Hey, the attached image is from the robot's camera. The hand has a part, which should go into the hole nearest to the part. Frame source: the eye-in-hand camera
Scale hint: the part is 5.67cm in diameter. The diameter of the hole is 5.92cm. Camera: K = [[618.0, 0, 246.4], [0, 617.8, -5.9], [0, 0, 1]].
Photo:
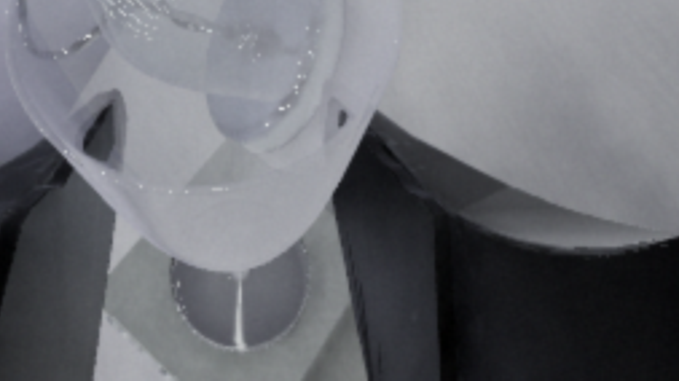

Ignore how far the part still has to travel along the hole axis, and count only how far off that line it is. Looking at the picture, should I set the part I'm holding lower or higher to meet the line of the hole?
higher
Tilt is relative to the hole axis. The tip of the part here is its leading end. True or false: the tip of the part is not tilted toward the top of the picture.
False
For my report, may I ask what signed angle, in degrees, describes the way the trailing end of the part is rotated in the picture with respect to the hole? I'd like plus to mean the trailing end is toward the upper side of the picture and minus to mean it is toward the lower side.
-4°
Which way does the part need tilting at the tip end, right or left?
Left
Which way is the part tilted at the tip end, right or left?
Right
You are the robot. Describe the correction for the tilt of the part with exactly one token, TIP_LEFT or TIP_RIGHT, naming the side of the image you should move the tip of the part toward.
TIP_LEFT
